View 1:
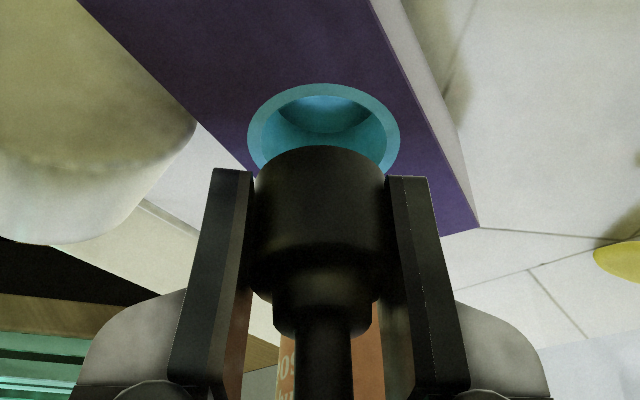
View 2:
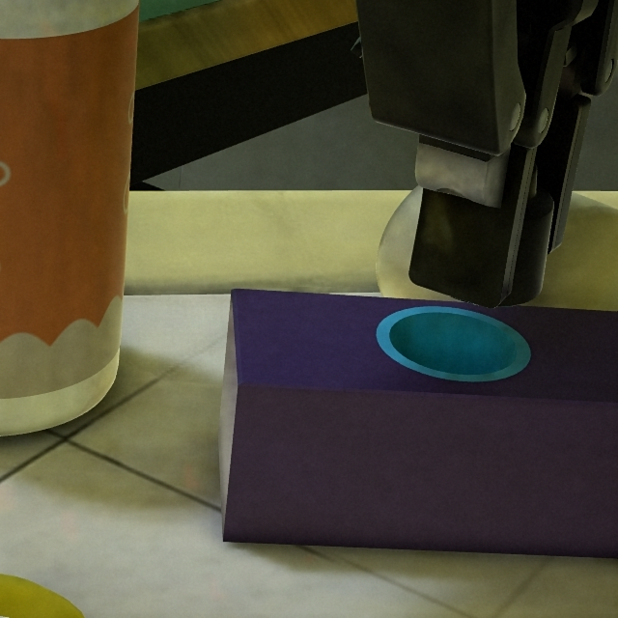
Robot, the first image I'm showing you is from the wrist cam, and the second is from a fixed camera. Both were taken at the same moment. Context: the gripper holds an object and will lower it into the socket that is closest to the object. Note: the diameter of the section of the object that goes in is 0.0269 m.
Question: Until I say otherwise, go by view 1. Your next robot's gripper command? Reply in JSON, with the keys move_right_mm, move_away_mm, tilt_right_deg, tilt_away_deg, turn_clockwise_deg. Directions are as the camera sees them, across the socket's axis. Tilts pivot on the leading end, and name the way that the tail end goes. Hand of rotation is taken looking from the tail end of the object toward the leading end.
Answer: {"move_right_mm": 0.2, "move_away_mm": 4.3, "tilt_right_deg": -1, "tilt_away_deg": 1, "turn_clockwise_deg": 0}
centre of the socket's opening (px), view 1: (323, 146)
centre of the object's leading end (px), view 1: (320, 190)
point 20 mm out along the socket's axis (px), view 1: (320, 214)
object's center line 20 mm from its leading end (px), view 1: (319, 277)
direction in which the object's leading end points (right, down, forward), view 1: [0.01, -0.77, 0.63]
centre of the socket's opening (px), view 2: (453, 342)
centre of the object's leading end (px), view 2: (482, 279)
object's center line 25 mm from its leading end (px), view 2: (499, 177)
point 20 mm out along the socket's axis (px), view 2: (466, 263)
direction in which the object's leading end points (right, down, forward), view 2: [-0.10, 0.88, 0.47]
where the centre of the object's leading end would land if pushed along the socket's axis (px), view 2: (470, 347)
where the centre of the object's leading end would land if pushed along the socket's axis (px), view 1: (322, 132)
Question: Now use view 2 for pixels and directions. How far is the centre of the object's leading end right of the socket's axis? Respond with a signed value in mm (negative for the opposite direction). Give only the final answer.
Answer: 4.1
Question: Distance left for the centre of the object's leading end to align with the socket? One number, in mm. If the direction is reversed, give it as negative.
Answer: 4.1
